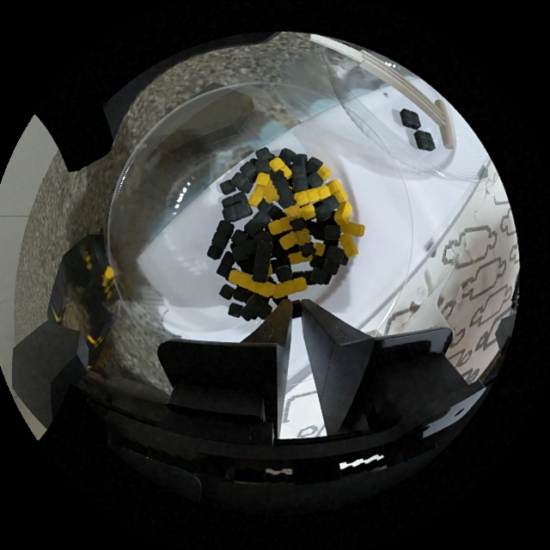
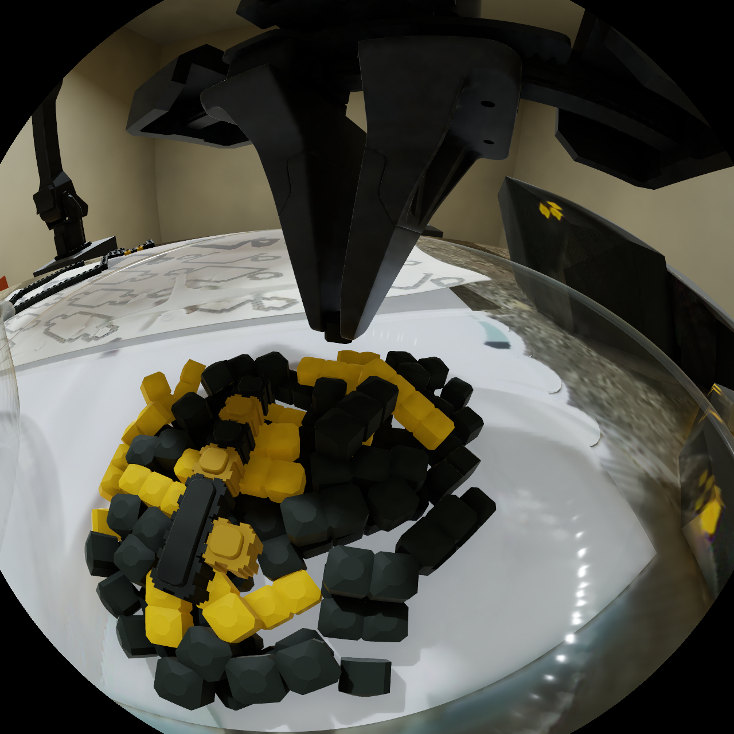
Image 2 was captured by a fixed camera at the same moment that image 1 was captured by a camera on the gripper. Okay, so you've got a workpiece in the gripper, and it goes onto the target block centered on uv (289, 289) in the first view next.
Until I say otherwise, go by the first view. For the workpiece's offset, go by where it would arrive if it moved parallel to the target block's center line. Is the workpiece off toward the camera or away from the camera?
away from the camera
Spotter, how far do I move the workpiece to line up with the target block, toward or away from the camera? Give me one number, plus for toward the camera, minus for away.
+10.6 mm
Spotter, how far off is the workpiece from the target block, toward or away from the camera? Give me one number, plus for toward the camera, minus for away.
-10.6 mm
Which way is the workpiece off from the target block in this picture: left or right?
right
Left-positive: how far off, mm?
-2.4 mm
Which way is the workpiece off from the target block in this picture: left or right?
right
